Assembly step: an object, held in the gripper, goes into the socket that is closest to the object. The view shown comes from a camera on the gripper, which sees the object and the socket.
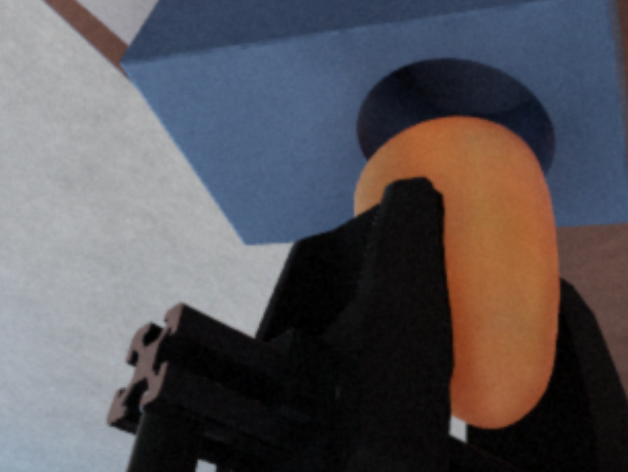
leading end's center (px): (449, 193)
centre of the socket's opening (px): (455, 139)
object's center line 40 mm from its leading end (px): (488, 373)
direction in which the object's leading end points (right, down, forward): [-0.12, -0.65, 0.75]
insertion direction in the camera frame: [0.14, -0.74, 0.66]
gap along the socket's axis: 9.3 mm
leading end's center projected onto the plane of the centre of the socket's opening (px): (454, 157)
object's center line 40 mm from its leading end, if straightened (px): (417, 390)

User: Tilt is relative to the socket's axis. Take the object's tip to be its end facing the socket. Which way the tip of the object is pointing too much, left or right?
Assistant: It points too much to the left.

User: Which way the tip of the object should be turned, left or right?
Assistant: It should be turned to the right.

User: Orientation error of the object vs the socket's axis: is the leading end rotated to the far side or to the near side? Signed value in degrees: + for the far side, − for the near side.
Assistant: 8

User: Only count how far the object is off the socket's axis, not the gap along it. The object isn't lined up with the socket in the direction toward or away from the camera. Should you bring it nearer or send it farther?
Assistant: Nearer
